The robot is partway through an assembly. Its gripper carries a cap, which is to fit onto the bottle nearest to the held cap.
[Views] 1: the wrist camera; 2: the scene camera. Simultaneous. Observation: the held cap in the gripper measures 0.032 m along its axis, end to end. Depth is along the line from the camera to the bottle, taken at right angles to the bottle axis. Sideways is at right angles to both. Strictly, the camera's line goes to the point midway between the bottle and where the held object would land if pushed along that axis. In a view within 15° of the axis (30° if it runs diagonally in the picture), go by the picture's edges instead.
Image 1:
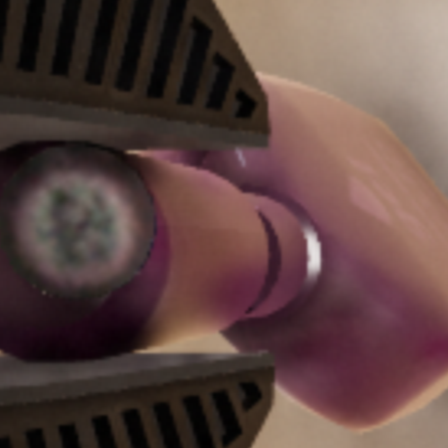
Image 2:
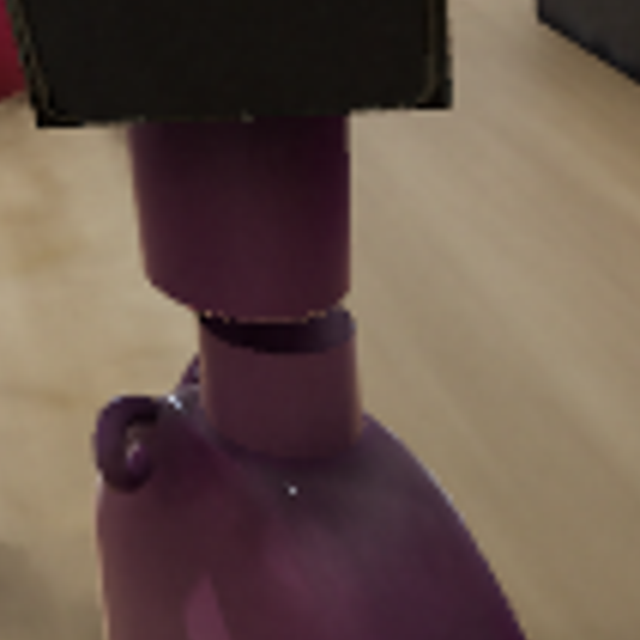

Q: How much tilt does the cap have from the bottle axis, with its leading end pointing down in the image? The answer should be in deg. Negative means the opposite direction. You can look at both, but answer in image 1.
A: 1
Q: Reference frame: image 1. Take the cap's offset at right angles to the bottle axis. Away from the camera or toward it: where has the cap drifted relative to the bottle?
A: Away from it
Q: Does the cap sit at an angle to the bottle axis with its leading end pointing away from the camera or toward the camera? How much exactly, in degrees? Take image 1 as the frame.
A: Away, 1 degree
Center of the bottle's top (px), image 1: [215, 257]
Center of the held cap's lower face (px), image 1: [183, 253]
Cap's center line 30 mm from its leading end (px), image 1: [52, 251]
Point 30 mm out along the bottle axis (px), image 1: [88, 263]
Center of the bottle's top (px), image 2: [273, 317]
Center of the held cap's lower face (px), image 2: [244, 279]
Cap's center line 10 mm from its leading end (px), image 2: [235, 162]
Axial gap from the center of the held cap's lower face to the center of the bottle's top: 2.9 mm
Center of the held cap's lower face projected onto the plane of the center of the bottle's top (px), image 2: [247, 312]
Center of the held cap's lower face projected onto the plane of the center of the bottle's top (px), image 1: [194, 252]
